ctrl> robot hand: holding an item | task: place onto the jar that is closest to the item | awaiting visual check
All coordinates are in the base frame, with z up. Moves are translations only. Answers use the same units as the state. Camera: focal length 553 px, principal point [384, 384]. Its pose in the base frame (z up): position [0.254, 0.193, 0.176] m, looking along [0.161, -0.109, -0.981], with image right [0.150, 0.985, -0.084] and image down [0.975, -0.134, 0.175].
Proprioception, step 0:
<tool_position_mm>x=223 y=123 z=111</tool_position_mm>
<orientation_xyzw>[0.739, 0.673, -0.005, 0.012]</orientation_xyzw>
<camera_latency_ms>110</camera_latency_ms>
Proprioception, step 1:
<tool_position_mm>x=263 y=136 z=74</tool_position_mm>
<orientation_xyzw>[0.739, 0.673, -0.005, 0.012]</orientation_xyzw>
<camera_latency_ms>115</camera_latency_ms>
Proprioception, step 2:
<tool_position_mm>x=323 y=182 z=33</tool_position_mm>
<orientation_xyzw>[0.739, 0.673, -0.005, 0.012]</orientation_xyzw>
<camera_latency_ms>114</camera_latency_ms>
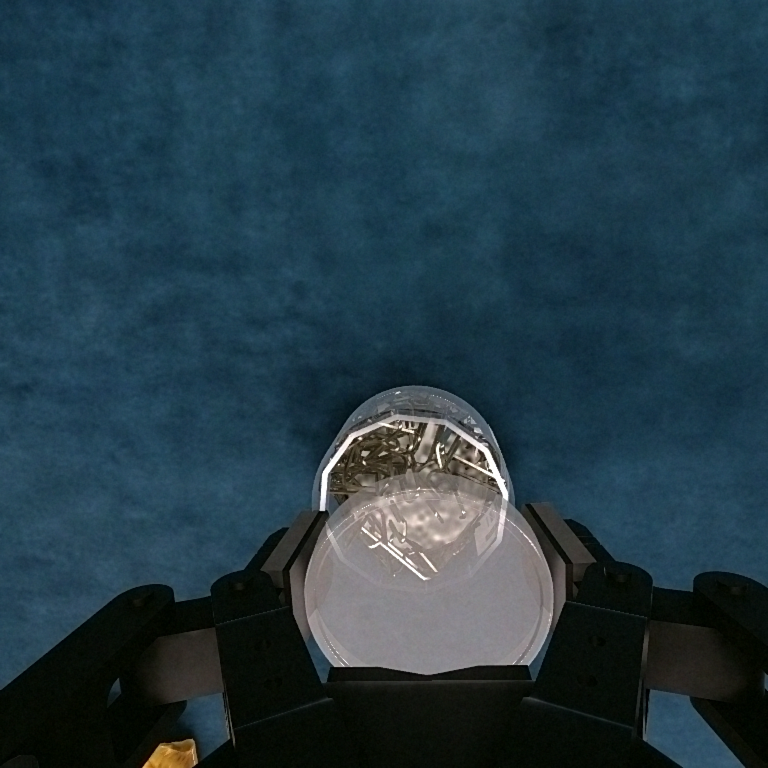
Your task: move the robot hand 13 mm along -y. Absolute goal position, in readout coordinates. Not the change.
x=323 y=169 z=33
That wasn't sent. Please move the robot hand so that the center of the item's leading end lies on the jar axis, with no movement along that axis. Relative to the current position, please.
x=-14 y=-2 z=0
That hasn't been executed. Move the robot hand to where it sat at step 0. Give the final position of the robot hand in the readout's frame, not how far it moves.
x=223 y=123 z=111
